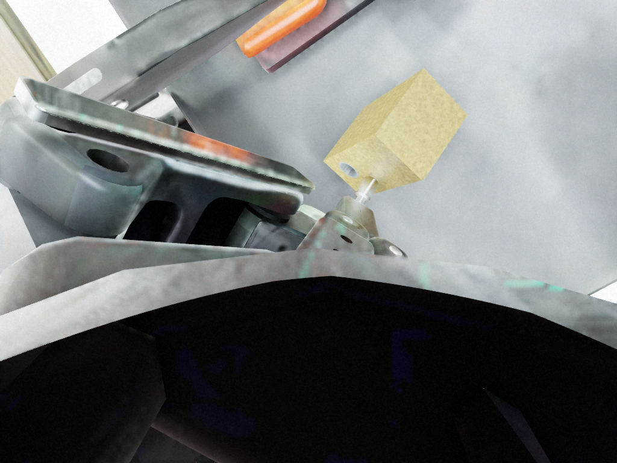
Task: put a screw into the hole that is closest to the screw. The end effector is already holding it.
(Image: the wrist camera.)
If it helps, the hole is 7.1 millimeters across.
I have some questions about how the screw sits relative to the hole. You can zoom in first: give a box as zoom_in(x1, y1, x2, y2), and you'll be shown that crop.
zoom_in(320, 140, 420, 240)
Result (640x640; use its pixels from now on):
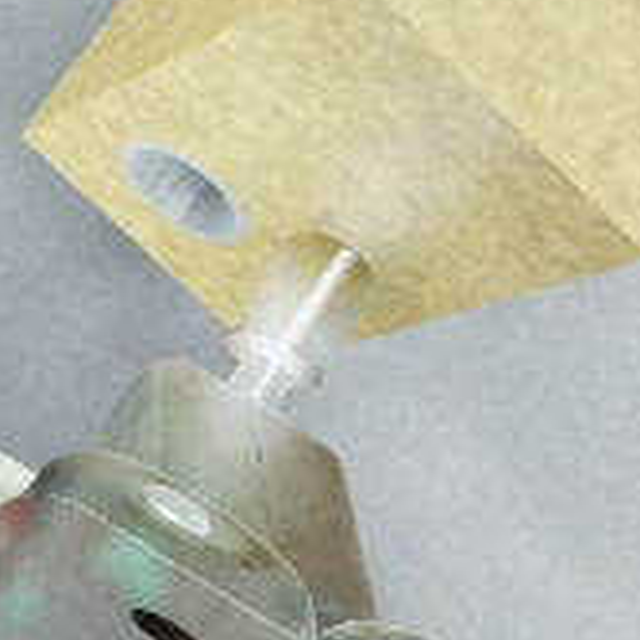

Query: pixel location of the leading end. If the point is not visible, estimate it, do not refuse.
[334, 260]

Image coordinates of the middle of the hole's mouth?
[182, 192]

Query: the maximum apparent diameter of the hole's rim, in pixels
124

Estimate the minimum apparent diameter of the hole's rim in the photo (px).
53

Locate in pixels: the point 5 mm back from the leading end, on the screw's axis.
[290, 331]

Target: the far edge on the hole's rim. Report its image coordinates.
[168, 215]

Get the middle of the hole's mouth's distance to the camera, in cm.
17.4 cm

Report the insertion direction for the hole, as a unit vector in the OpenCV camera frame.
[0.57, -0.77, 0.28]

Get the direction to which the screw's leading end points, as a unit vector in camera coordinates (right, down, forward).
[0.52, -0.81, 0.27]

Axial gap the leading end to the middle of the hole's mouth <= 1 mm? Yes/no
yes

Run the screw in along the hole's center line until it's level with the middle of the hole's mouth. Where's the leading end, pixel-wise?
[341, 249]

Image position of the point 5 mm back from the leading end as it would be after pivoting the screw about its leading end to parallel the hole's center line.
[285, 327]

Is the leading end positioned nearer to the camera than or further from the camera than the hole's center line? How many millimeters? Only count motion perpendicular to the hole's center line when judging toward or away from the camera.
6.1 mm nearer

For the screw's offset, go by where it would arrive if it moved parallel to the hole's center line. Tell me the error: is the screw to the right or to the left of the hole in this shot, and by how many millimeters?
To the right, 9.1 millimeters

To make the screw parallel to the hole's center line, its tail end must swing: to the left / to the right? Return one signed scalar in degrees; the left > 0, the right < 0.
+3.9

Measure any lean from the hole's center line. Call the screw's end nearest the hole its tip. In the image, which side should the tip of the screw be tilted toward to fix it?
Right

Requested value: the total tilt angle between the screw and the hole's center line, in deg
4.0
